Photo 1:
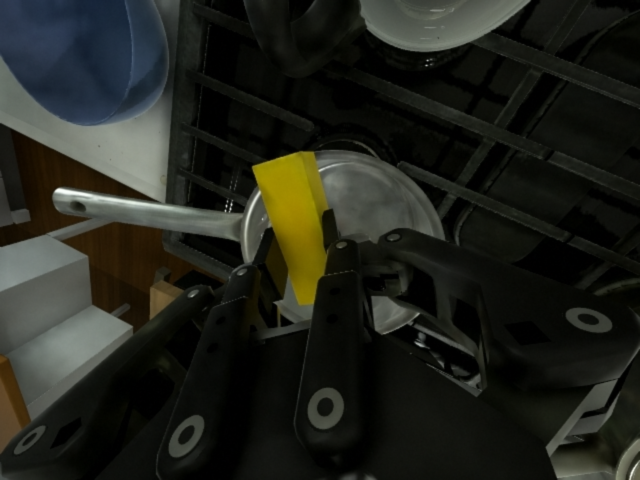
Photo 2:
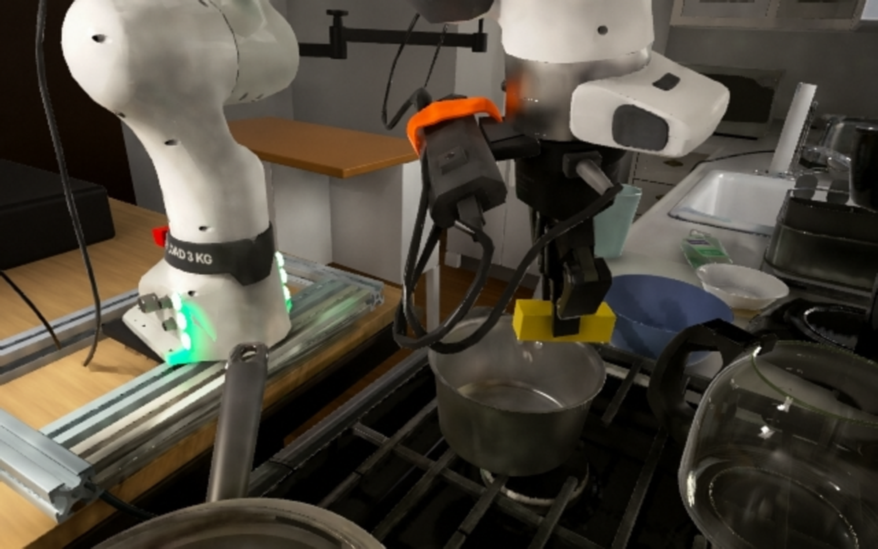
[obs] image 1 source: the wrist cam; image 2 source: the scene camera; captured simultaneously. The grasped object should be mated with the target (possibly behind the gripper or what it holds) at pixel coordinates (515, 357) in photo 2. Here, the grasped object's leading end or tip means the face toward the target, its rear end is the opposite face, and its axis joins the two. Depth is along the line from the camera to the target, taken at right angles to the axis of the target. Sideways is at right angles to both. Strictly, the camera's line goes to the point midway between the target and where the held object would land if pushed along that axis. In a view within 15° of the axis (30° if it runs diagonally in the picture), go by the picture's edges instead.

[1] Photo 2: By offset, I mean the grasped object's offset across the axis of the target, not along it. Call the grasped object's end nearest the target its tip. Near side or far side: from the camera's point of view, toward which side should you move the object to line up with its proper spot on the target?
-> Near side
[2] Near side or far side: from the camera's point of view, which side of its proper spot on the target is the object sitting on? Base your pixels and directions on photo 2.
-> Far side
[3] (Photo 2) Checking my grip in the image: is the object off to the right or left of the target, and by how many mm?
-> Right, 36 mm
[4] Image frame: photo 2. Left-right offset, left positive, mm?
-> -36 mm
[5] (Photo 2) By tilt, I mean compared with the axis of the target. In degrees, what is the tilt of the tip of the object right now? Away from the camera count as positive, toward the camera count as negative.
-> +2°
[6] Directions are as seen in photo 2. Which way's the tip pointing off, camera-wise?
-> Away from the camera.
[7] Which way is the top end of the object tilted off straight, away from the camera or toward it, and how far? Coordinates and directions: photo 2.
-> Toward the camera, 2 degrees
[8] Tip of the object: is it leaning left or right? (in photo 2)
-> Left.
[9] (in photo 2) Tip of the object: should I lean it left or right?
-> Right.
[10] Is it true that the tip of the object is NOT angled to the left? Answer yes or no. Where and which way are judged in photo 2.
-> no
